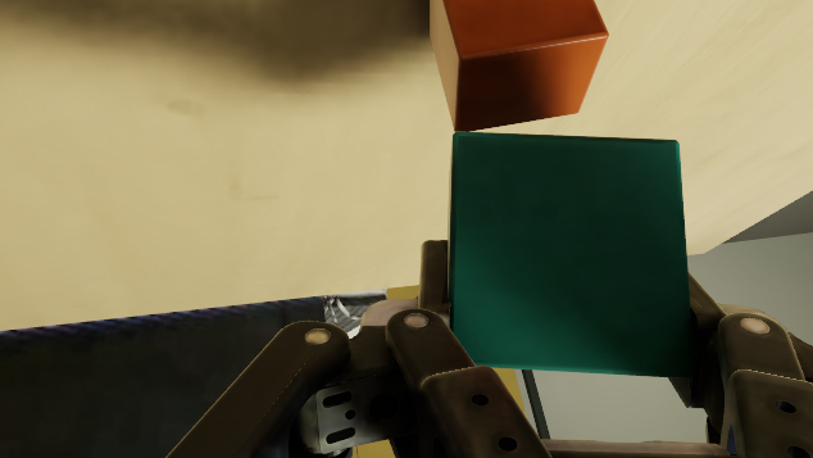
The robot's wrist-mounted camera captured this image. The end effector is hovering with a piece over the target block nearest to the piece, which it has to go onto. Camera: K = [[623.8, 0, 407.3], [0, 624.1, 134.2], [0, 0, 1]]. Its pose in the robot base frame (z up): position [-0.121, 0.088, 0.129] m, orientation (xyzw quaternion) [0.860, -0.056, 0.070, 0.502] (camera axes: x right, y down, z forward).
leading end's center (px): (547, 156)
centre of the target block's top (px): (526, 89)
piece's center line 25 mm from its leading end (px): (547, 254)
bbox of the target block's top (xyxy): [453, 33, 613, 136]
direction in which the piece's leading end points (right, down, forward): [0.05, -0.97, 0.24]
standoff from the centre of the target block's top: 21.1 mm
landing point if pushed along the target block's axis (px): (525, 90)
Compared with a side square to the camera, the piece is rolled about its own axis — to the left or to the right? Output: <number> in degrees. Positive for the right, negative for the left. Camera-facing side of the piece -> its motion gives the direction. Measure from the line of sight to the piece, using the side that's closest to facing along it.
10
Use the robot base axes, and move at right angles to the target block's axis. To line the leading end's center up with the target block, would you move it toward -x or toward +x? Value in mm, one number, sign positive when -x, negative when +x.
-0.1
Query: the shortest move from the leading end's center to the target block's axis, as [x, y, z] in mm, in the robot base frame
[0.1, 0.1, 0.0]
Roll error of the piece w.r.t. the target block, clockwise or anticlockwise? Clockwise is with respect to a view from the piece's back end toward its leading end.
anticlockwise
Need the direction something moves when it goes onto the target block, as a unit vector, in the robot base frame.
[0.00, 0.00, -1.00]
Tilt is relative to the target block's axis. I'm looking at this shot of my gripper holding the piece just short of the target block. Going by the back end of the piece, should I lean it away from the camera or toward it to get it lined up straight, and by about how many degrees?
Toward the camera, 11°
